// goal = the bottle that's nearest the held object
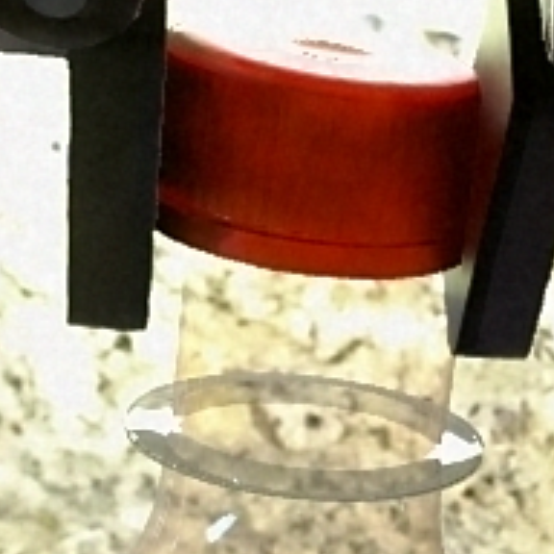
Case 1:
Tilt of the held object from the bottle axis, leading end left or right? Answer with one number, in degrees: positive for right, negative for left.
0
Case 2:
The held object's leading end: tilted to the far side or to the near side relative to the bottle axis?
Far side
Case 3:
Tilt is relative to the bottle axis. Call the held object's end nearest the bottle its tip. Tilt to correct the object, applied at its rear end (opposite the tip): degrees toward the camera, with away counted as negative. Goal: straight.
-3°
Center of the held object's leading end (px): (310, 227)
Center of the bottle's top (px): (311, 422)
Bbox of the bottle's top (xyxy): [125, 368, 484, 484]
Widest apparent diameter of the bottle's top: 360 px
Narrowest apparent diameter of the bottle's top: 112 px
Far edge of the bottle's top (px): (315, 371)
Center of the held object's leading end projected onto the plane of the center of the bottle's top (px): (289, 420)
